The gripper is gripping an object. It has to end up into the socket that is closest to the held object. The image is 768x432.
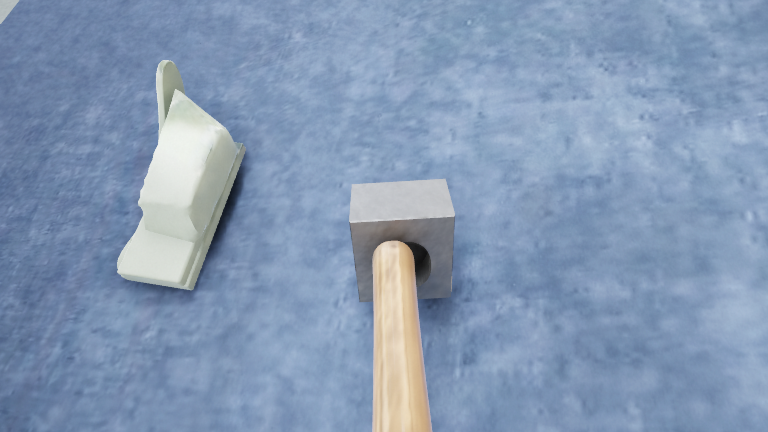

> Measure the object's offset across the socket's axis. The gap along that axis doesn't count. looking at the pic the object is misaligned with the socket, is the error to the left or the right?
to the left
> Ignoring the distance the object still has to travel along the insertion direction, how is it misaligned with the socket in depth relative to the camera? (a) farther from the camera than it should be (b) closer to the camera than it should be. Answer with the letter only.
b
